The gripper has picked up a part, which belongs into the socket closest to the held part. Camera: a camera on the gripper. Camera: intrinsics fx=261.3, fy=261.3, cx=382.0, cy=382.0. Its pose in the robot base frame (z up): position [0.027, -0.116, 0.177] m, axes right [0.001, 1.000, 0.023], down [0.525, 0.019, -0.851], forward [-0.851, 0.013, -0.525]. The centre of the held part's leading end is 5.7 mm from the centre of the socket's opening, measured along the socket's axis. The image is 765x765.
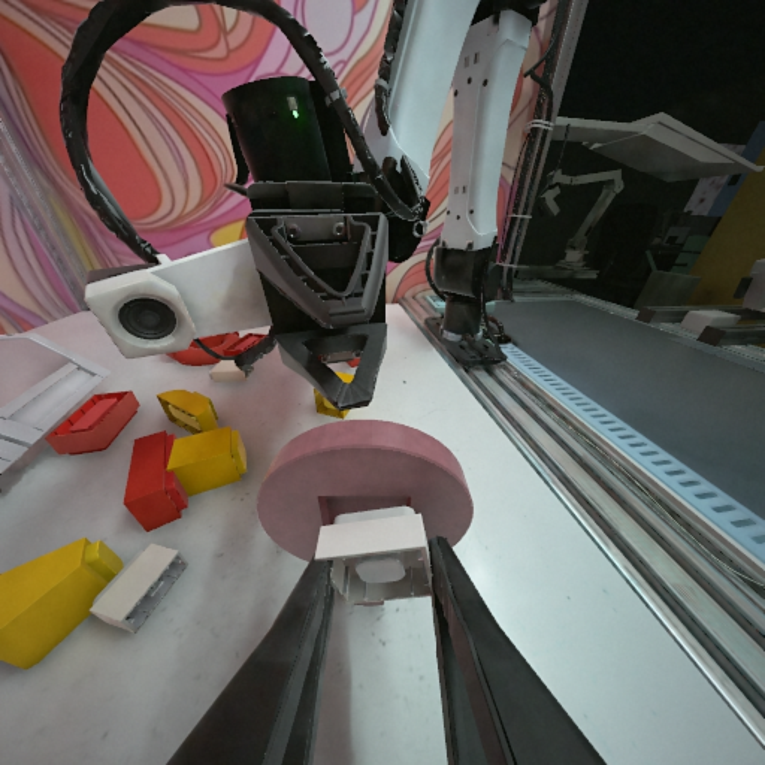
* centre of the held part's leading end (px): x=380, y=532
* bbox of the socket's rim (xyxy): [317, 496, 411, 545]
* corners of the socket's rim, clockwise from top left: x=317, y=496, x=411, y=496, x=405, y=545, x=326, y=545
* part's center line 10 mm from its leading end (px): x=380, y=563
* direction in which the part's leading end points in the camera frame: [-0.01, -0.52, 0.86]
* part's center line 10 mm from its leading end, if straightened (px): x=380, y=563
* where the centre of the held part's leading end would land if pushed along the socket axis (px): x=380, y=516

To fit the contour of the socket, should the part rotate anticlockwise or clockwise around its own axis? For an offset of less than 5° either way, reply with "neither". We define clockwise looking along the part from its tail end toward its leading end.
clockwise

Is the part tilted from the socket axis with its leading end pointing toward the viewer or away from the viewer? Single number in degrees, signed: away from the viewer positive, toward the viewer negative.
+1

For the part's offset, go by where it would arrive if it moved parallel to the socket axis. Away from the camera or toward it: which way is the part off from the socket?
toward

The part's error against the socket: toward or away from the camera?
Toward

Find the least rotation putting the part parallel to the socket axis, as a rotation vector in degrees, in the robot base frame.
[0, 1, 0]

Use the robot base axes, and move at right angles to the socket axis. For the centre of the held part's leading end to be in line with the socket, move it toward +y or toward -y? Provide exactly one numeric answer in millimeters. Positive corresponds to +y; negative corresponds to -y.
-5.6

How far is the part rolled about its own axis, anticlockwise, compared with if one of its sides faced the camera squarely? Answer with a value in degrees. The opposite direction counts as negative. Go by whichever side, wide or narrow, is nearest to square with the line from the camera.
+12

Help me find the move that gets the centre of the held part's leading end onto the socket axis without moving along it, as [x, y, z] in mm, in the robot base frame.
[0.0, -5.6, -4.4]

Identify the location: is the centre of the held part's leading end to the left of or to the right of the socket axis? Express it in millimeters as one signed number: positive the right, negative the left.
+5.5

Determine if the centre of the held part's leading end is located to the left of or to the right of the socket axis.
right

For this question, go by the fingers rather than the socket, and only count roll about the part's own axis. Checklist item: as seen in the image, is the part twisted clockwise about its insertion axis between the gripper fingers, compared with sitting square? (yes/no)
No

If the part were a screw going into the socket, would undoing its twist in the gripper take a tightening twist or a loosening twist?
It would take a tightening twist of 12 degrees.

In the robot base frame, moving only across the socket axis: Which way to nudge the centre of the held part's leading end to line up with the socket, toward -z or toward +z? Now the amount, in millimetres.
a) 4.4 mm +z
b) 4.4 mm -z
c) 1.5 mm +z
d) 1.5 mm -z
b
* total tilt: 1°
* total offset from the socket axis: 7.1 mm
